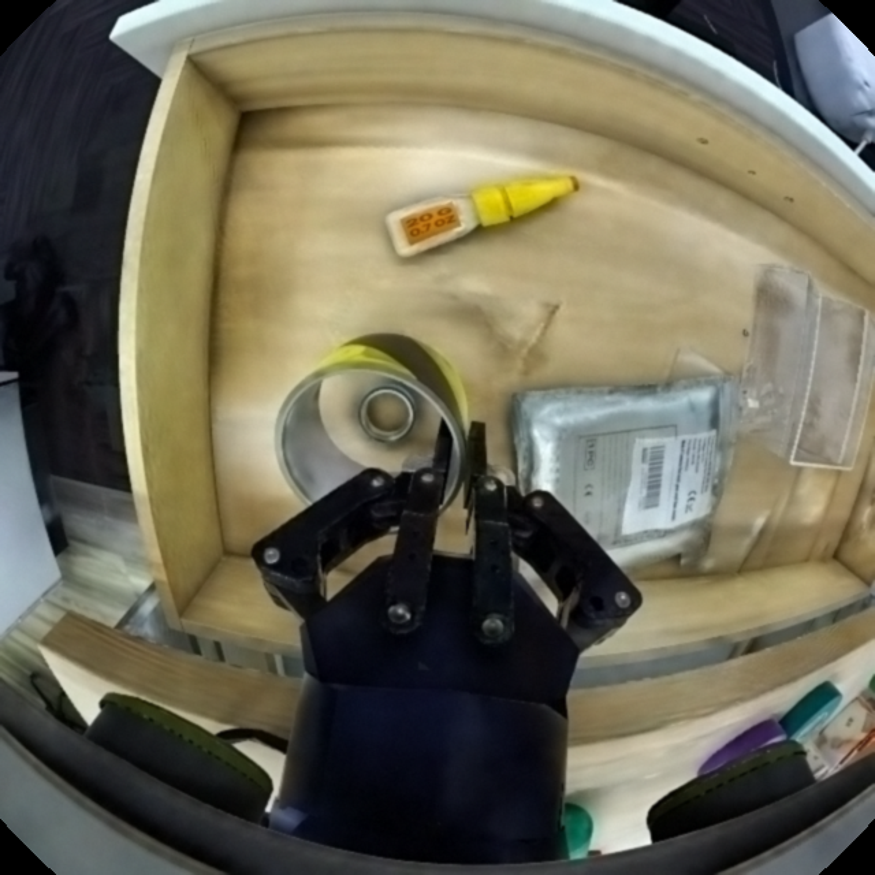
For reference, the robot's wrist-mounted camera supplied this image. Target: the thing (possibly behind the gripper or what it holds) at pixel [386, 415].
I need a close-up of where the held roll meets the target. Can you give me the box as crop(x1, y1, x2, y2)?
crop(300, 290, 540, 530)
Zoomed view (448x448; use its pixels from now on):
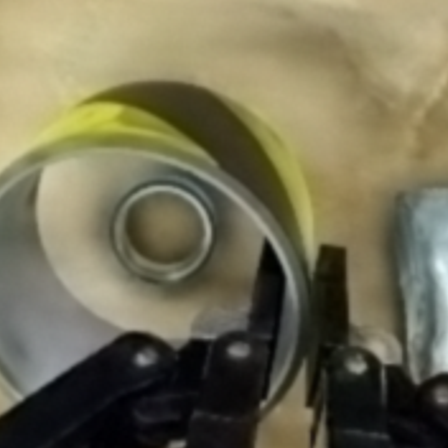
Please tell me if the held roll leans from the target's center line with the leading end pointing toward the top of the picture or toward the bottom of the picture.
up
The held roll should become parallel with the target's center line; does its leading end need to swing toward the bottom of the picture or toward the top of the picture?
down
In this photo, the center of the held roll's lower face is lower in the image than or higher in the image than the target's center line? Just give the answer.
higher
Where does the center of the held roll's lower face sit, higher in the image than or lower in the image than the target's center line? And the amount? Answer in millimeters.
higher, 7.0 mm
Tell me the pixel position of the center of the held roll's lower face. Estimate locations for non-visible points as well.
[163, 225]
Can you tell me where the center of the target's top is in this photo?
[162, 233]
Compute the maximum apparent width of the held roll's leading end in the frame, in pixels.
292 px
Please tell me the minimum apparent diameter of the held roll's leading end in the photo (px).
264 px
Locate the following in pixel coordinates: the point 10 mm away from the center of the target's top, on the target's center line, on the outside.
[159, 240]
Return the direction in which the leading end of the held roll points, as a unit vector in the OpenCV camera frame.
[0.07, -0.46, 0.89]
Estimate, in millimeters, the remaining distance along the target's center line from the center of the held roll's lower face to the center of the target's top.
Can't tell exactly when looking along the axis: probably 7 to 32 mm. A look from the side would settle it.
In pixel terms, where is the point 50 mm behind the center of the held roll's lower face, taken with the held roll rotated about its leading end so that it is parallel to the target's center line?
[144, 273]
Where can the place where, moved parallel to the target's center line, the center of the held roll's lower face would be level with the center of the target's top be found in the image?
[168, 211]
